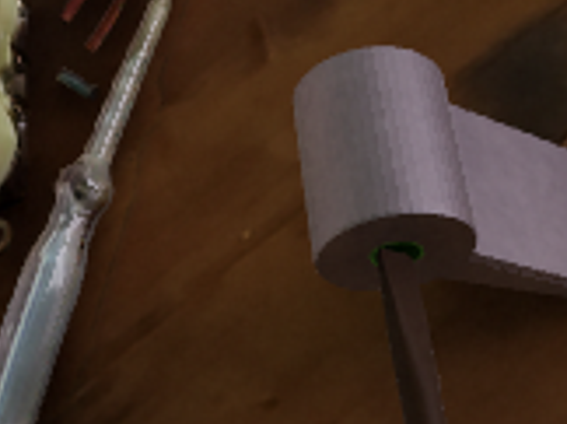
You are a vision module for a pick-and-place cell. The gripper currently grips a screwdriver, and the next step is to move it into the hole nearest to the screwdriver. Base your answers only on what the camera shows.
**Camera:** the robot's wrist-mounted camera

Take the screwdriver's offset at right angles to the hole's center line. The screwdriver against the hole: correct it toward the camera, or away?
away
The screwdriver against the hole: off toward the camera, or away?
toward the camera
